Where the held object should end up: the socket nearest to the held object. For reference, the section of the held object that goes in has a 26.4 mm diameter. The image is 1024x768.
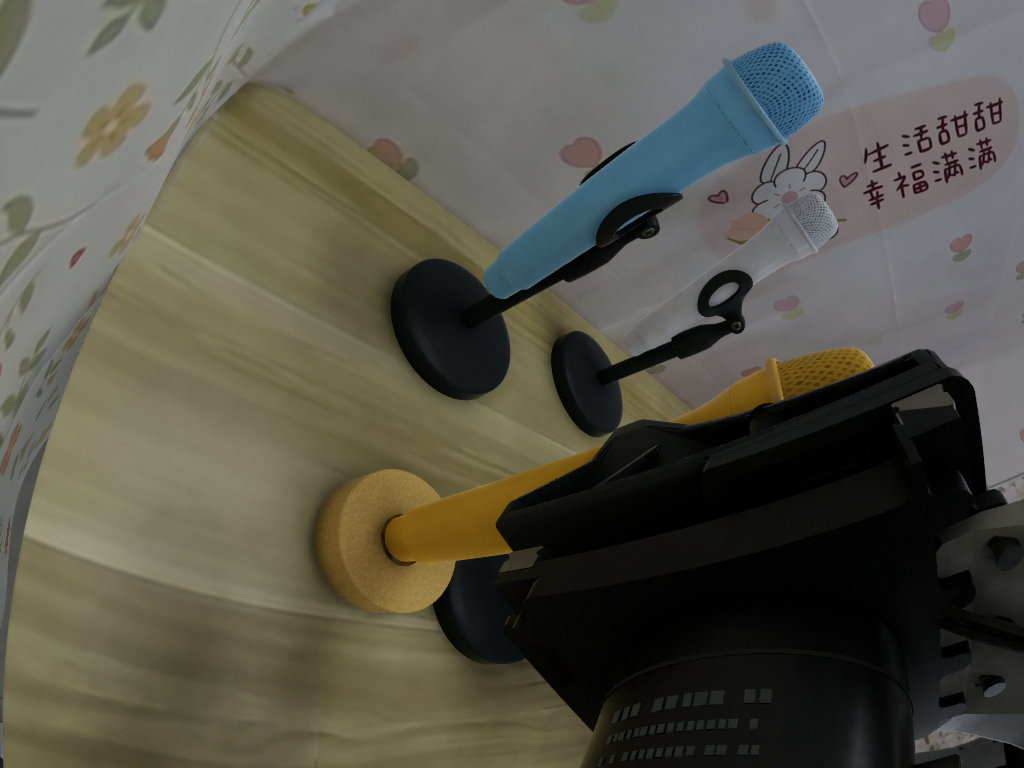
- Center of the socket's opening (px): [403, 540]
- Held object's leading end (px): [402, 539]
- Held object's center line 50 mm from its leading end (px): [467, 525]
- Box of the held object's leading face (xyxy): [384, 517, 420, 561]
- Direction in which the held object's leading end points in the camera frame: [-0.75, 0.34, 0.57]
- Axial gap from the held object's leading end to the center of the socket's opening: 2 mm
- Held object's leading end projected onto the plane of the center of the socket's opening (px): [400, 539]
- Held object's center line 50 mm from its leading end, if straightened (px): [466, 527]
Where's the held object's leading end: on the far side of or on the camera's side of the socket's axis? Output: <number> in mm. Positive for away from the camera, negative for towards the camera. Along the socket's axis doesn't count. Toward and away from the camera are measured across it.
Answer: -2
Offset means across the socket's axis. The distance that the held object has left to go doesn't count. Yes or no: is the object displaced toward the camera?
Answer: Yes
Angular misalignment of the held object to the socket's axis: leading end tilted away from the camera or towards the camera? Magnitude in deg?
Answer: 0°
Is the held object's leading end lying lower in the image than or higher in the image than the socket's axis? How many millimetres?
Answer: 0 mm
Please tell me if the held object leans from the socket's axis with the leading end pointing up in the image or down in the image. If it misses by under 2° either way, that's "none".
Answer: none
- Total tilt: 1°
